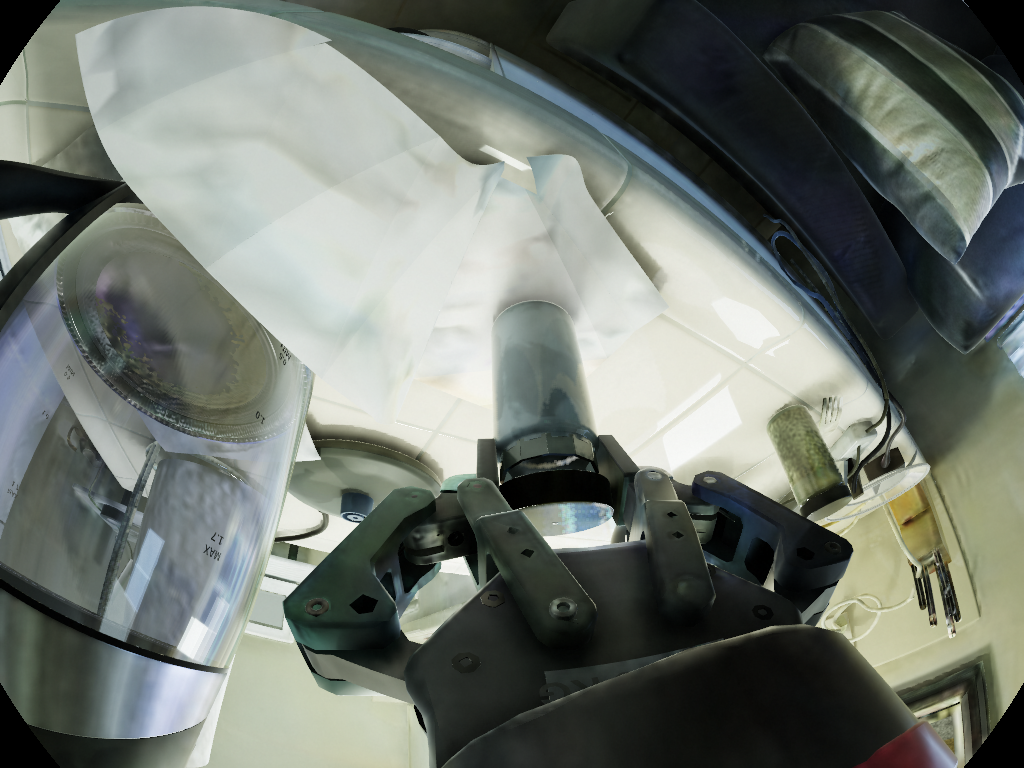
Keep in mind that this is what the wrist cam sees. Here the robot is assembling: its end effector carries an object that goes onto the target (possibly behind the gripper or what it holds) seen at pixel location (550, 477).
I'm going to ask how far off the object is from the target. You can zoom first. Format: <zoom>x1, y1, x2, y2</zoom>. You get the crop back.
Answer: <zoom>470, 390, 660, 580</zoom>
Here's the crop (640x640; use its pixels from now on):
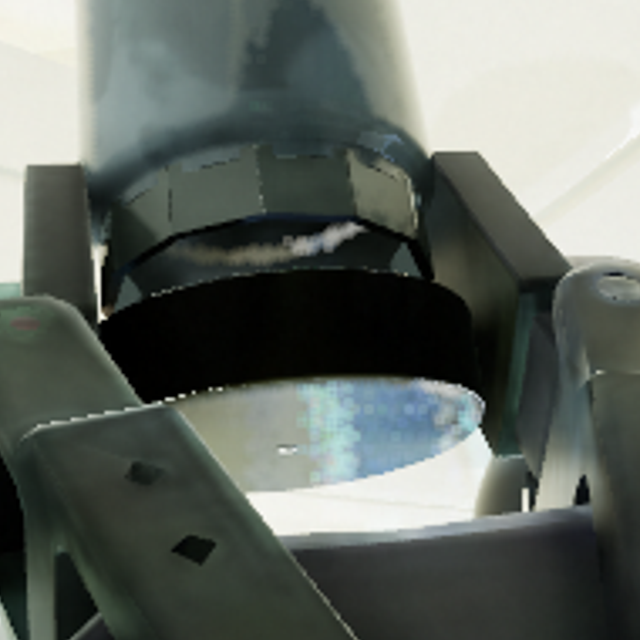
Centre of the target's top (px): [269, 296]
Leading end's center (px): [275, 343]
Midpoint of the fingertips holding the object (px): [250, 231]
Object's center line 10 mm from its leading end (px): [284, 427]
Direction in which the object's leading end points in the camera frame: [-0.05, -0.82, 0.57]
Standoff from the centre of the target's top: 6.0 mm
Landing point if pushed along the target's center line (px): [270, 296]

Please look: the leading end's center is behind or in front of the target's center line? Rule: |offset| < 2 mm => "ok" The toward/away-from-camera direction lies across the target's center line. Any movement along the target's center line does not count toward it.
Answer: ok

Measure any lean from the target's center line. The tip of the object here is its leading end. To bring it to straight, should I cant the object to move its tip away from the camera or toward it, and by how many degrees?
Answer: Tip away from the camera, 5°

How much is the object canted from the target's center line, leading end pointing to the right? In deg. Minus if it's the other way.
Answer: 1
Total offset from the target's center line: 0.1 mm
